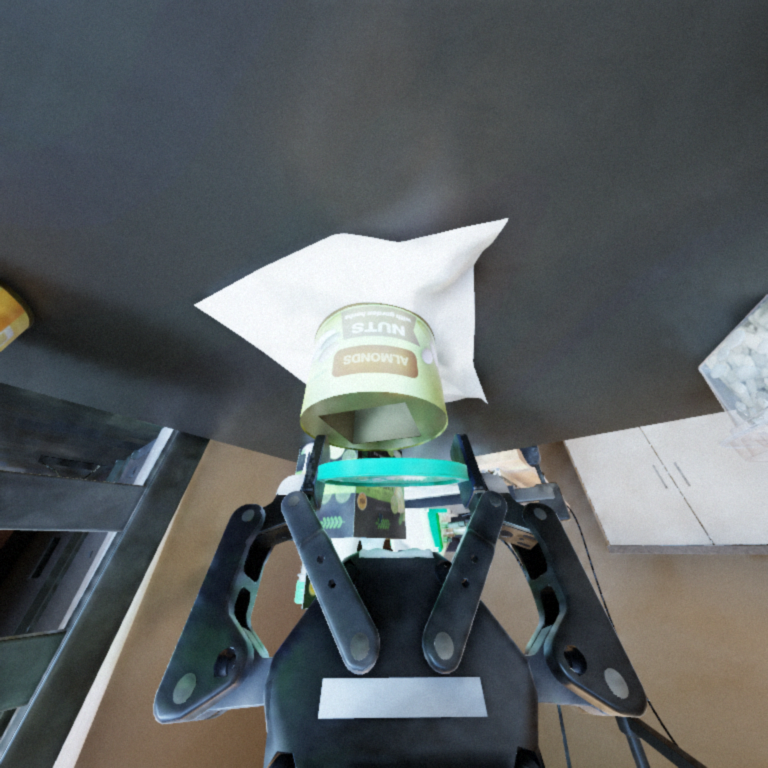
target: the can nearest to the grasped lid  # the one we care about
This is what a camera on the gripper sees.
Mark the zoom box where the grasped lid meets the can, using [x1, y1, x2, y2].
[260, 240, 570, 550]
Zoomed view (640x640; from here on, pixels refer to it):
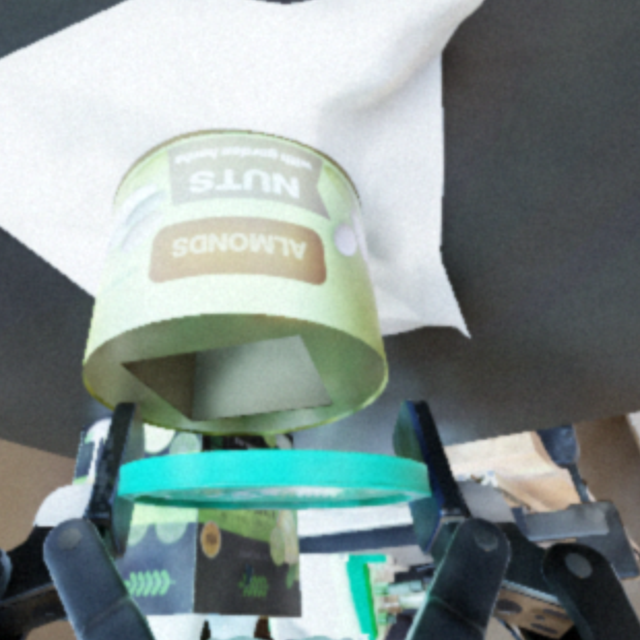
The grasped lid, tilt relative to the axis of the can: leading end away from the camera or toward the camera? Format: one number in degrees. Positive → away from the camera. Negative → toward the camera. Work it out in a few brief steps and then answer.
If it were straight, the grasped lid would be seen about 76° from end-on
It's seen about 83° from end-on
Its tail end leans 83 - 76 = 7° away from the camera, so its leading end points toward the camera
So: -7
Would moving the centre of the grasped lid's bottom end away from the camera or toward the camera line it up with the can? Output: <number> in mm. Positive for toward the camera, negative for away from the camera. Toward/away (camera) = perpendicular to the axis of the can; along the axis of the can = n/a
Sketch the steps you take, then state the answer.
Leading end at (271, 473), can at (236, 386)
Gap along the axis ≈ 19.2 mm
Pushed straight on, it lands at (269, 410)
Its miss has a component of 24.7 px away from the camera
Scale that way ≈ 1.28 px/mm
Offset = 24.7 / 1.28 = 19.3 mm
So: 19.3
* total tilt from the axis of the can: 7°
